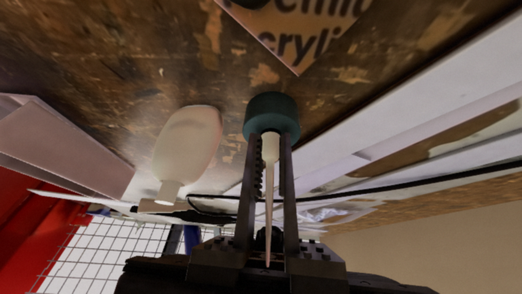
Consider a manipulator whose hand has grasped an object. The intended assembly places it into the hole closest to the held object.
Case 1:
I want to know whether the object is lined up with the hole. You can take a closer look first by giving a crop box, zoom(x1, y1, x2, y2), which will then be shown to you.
zoom(200, 90, 320, 210)
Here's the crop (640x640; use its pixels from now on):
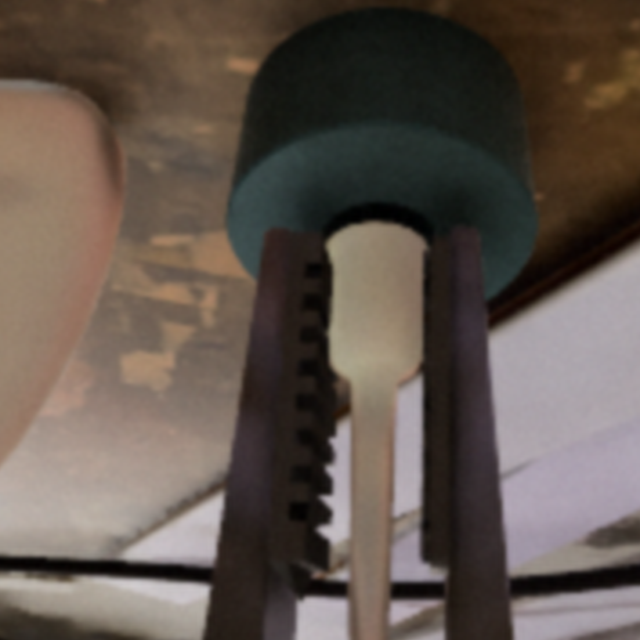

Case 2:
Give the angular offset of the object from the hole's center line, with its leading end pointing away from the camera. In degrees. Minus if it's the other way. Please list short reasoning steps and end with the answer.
If it were straight, the object would be seen about 51° from end-on
It's seen about 58° from end-on
Its back end leans 58 - 51 = 7° away from the camera, so its leading end points towards the camera
Final answer: -7
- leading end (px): [376, 250]
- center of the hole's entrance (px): [379, 241]
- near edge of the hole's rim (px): [380, 201]
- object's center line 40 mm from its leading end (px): [369, 538]
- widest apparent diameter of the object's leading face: 100 px
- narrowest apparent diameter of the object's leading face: 53 px
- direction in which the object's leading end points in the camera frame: [0.05, -0.88, 0.47]
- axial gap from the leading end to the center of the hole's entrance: 1.9 mm
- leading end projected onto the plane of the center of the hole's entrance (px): [377, 240]
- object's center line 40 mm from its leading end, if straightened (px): [366, 525]
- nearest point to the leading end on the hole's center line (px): [378, 251]
